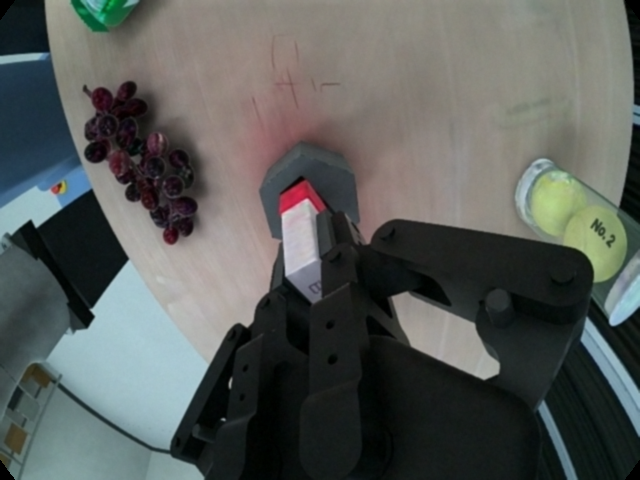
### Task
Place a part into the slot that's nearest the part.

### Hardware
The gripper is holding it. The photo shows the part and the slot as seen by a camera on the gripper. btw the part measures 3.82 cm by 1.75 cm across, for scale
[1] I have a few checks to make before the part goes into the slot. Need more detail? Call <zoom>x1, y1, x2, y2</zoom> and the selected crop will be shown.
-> <zoom>280, 120, 430, 270</zoom>
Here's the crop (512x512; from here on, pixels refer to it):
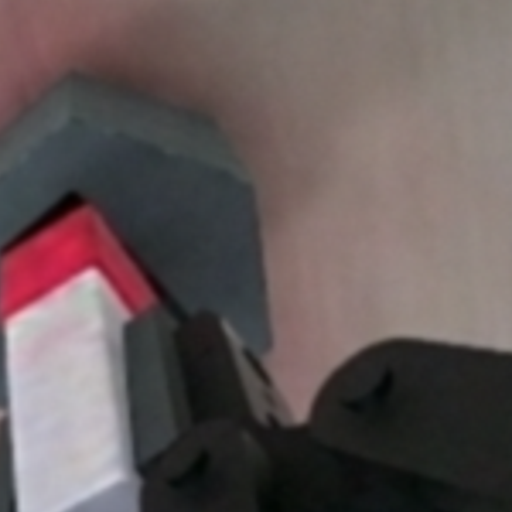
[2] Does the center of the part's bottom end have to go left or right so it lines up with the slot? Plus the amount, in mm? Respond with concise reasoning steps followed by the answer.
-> Leading end at (107, 315), slot at (106, 296)
Gap along the axis ≈ 14.7 mm
Pushed straight in, it lands at (104, 281)
Its miss has a component of 0.1 px left
Scale that way ≈ 5.48 px/mm
Offset = 0.1 / 5.48 = 0.0 mm
Final answer: 0.0 mm
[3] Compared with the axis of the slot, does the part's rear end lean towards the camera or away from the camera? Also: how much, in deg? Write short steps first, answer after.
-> If it were straight, the part would be seen about 25° from end-on
It's seen about 29° from end-on
Its rear end leans 29 - 25 = 4° away from the camera, so its leading end points towards the camera
Final answer: Away, 4°
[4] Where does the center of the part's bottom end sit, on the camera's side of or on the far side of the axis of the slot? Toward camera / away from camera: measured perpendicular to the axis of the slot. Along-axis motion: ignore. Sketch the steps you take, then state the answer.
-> Leading end at (107, 315), slot at (106, 296)
Gap along the axis ≈ 14.7 mm
Pushed straight in, it lands at (104, 281)
Its miss has a component of 14.8 px towards the camera
Scale that way ≈ 5.02 px/mm
Offset = 14.8 / 5.02 = 2.9 mm
Final answer: Camera's side
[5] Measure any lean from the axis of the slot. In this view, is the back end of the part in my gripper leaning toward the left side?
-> No
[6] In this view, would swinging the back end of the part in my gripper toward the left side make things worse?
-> No
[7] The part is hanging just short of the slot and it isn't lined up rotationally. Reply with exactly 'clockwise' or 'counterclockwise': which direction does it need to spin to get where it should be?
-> counterclockwise
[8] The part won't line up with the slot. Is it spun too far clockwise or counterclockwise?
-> It's spun 8° too far clockwise.
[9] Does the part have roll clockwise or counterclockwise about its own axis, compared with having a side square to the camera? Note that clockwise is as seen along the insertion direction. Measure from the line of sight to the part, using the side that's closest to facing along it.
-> Counterclockwise
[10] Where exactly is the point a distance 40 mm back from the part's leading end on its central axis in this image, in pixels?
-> (130, 460)
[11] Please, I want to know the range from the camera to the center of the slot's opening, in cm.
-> 16.8 cm
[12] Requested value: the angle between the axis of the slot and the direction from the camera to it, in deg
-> 24°
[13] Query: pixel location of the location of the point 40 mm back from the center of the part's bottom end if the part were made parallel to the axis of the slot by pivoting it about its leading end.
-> (116, 446)
